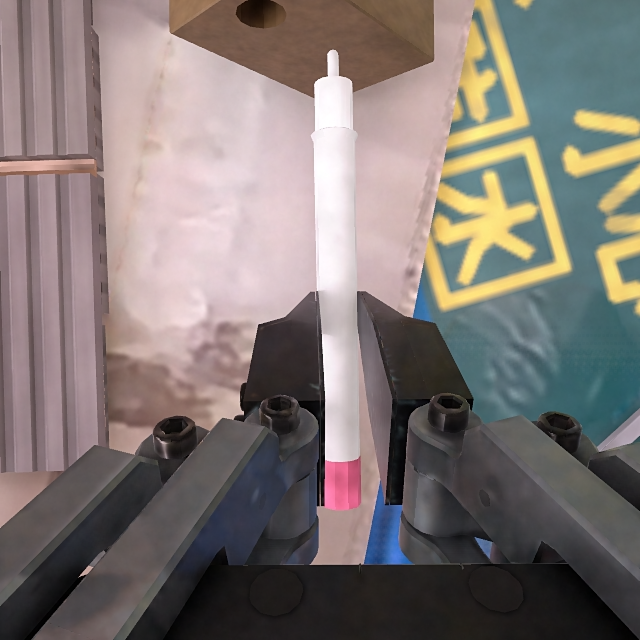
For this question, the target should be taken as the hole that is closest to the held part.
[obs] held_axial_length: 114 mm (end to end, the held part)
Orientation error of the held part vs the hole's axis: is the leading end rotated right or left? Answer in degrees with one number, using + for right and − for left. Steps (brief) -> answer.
Leading end at (332, 50)
50 mm back along its center line: (336, 250)
If it were straight, that would be at (334, 249)
The difference has a component of 1.8 px right
At about 3.98 px/mm, that's 1.8 / 3.98 = 0.5 mm
Its rear end leans asin(0.5 / 50) = 1° that way, so its leading end points left
Answer: -1
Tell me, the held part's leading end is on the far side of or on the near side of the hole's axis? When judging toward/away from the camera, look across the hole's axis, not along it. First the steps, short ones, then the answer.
Leading end at (332, 50), hole at (261, 14)
Gap along the axis ≈ 7.7 mm
Pushed straight in, it lands at (332, 19)
Its miss has a component of 4.6 px to the far side
Scale that way ≈ 2.33 px/mm
Offset = 4.6 / 2.33 = 2.0 mm
Answer: Far side
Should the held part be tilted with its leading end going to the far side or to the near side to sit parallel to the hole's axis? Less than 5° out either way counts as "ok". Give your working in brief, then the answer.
Leading end at (332, 50)
50 mm back along its center line: (336, 250)
If it were straight, that would be at (334, 249)
The difference has a component of 0.9 px to the far side
At about 0.61 px/mm, that's 0.9 / 0.61 = 1.5 mm
Its rear end leans asin(1.5 / 50) = 2° that way, so its leading end points to the near side
Answer: ok
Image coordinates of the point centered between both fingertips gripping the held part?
(337, 300)
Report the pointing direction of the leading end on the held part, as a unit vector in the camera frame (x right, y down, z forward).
[-0.02, -1.00, -0.02]
